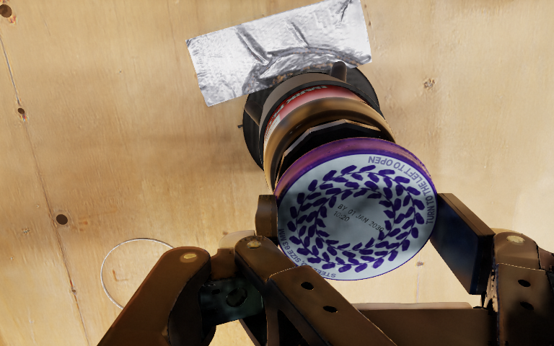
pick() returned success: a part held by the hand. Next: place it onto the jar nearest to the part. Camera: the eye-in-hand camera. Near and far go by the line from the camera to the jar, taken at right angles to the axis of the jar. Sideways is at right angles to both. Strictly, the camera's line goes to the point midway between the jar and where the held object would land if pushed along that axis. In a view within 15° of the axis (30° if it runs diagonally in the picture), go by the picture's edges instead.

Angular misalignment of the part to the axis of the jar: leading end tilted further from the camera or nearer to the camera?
nearer
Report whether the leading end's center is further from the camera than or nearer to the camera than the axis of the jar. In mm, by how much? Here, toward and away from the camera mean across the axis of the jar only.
2.4 mm further
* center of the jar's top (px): x=343, y=189
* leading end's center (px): x=351, y=209
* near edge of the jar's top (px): x=316, y=129
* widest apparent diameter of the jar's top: 135 px
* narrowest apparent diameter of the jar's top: 122 px
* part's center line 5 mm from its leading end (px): x=353, y=216
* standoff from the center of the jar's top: 16.4 mm
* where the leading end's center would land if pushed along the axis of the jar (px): x=344, y=193
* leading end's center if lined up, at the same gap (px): x=349, y=204
